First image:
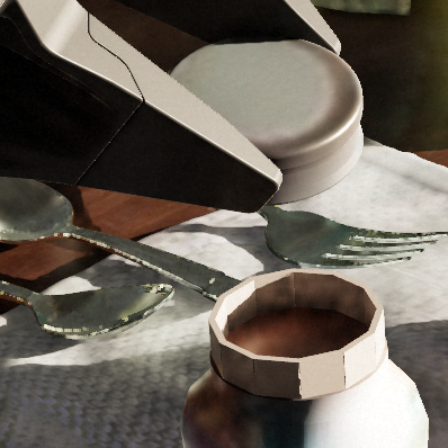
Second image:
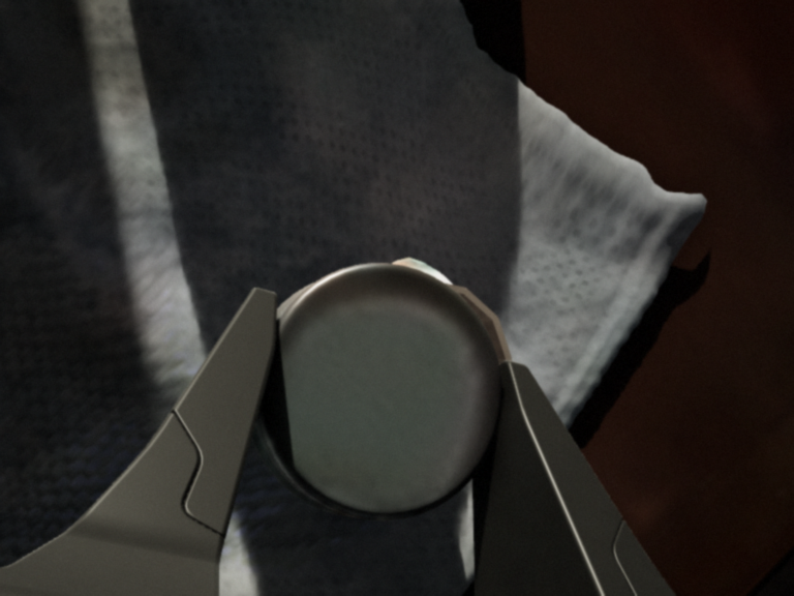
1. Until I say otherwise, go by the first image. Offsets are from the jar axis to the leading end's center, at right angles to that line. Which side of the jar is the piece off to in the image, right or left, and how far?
Left, 4.6 mm

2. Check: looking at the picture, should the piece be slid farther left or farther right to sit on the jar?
Farther right

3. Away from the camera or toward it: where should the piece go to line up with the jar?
Toward it

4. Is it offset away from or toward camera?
Away

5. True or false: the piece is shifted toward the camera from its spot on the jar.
False

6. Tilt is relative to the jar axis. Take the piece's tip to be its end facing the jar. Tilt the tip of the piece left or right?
Right

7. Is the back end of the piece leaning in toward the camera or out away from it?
toward

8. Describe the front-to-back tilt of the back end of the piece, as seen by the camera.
Leaning toward the camera
